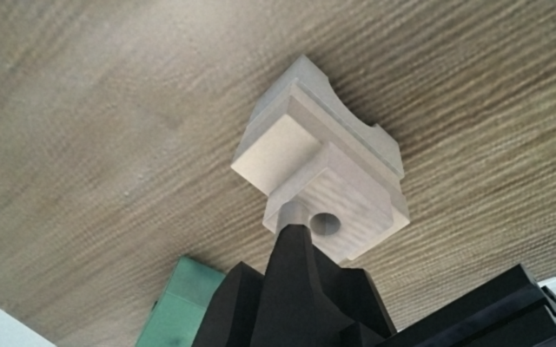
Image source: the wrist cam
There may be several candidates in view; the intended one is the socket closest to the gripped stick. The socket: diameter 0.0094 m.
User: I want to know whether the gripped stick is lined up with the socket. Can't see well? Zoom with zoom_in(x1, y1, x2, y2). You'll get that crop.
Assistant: zoom_in(200, 160, 350, 310)
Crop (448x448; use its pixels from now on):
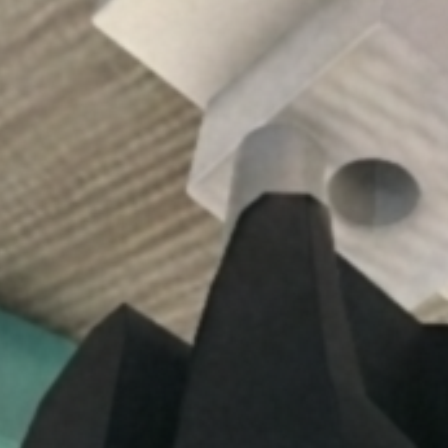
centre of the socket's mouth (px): (373, 197)
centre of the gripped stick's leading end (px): (280, 159)
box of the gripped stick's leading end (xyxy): [235, 121, 325, 195]
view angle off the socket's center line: 40°
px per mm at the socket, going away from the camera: 7.4
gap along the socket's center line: 0.002 m
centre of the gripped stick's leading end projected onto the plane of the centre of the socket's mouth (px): (282, 147)
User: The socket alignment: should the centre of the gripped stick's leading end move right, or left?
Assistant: right
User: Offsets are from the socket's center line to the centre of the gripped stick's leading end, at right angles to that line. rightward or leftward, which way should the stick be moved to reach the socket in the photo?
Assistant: rightward
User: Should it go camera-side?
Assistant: No.
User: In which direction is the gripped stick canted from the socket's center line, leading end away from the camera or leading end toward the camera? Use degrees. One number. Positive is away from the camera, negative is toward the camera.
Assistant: 3
